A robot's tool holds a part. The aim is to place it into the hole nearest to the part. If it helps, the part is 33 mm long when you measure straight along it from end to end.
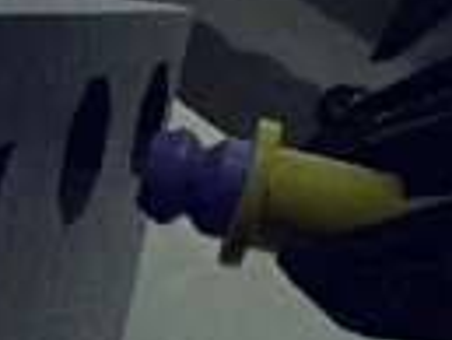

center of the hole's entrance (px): (85, 152)
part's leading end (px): (145, 170)
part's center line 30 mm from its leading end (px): (364, 222)
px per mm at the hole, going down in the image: 7.6
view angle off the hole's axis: 75 degrees
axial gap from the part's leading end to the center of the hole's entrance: 7 mm
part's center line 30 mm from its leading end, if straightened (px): (369, 218)
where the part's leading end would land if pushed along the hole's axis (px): (96, 160)
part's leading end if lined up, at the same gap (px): (136, 162)
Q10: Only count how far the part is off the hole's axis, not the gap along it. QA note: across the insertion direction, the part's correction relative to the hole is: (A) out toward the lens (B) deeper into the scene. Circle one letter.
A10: A
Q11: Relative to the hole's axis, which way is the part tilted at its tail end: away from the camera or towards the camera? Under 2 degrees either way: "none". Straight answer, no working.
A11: away
